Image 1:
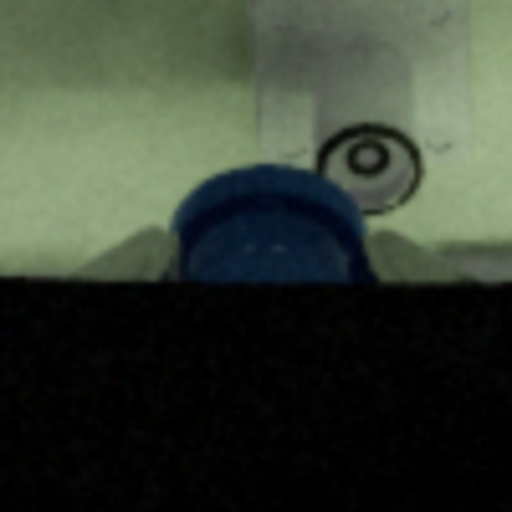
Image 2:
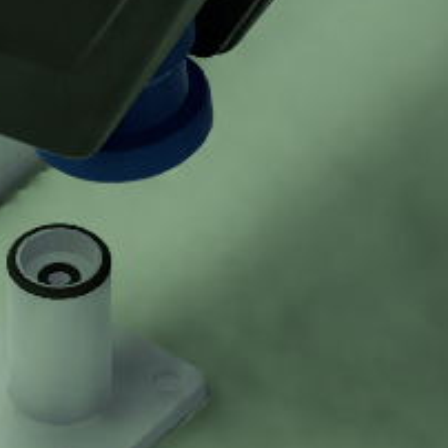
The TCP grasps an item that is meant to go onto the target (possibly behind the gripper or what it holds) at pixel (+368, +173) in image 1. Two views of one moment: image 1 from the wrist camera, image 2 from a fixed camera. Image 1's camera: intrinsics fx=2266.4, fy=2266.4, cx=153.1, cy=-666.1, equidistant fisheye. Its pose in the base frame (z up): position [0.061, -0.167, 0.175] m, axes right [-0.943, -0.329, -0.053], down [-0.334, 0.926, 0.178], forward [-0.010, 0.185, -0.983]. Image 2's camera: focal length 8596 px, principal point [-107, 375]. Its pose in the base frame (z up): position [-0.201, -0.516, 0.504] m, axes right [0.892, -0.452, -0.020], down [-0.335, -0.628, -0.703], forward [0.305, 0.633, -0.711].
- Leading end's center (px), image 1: [268, 236]
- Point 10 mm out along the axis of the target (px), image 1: [373, 243]
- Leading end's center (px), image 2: [121, 127]
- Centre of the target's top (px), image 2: [58, 257]
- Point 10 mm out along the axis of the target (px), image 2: [58, 167]
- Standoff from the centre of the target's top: 8.8 mm
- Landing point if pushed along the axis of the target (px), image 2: [122, 206]
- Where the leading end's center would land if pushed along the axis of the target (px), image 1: [268, 175]
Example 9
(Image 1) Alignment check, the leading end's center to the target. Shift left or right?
Right
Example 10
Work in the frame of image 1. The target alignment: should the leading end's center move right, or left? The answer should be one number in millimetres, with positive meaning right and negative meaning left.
7.7
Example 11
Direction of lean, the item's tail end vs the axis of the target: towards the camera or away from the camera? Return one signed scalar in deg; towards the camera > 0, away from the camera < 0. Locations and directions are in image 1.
-7
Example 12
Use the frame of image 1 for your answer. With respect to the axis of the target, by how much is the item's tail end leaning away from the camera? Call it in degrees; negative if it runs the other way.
7
